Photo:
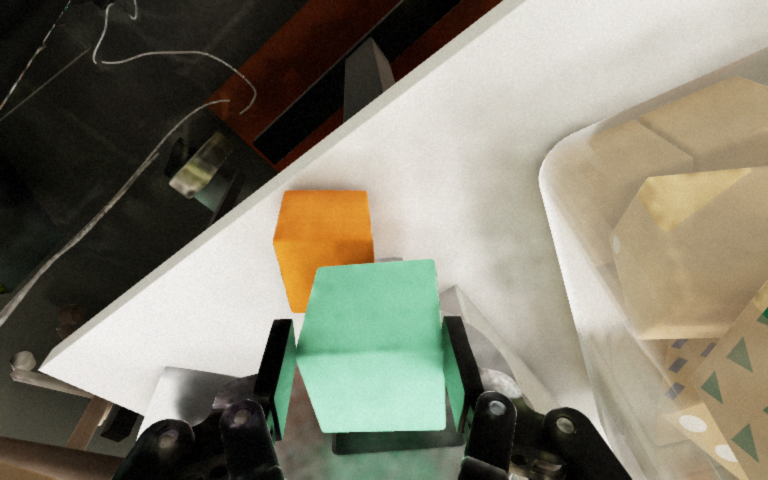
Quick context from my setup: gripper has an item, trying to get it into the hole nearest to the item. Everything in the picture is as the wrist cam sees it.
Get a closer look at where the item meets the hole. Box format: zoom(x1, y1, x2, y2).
zoom(260, 160, 580, 480)
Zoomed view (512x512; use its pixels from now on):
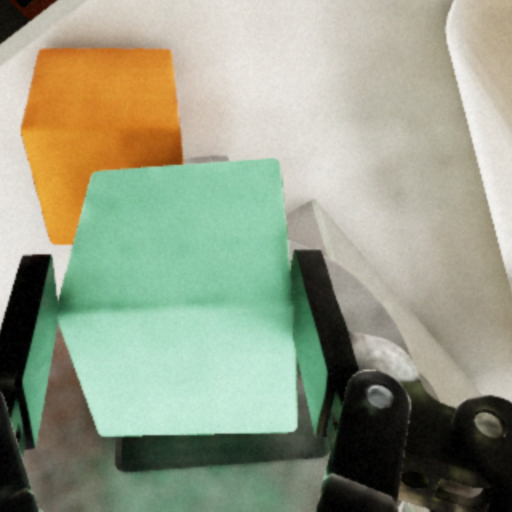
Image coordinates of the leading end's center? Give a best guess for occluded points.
(199, 354)
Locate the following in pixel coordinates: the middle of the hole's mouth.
(216, 372)
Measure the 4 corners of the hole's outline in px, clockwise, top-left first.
(123, 305), (298, 291), (333, 457), (113, 473)
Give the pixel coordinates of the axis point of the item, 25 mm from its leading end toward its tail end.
(188, 307)
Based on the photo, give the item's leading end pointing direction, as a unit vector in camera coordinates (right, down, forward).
[0.14, 0.79, 0.60]
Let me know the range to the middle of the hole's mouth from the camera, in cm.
22.3 cm
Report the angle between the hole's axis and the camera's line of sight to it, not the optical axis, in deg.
31 deg
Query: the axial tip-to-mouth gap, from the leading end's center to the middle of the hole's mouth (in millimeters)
5 mm
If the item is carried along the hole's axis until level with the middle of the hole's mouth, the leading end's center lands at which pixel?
(200, 364)
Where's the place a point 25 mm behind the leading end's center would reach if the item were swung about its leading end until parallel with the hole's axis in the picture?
(194, 307)
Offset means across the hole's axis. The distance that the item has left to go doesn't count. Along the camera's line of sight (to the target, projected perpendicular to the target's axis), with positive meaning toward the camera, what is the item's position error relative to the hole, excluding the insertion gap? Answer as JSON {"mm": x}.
{"mm": -4}
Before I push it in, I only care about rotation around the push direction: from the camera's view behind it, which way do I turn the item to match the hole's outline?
Counterclockwise
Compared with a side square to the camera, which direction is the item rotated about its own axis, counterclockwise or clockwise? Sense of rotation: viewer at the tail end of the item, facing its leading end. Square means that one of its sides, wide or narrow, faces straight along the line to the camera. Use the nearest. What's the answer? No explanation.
Clockwise
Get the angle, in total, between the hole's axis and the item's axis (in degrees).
4 deg
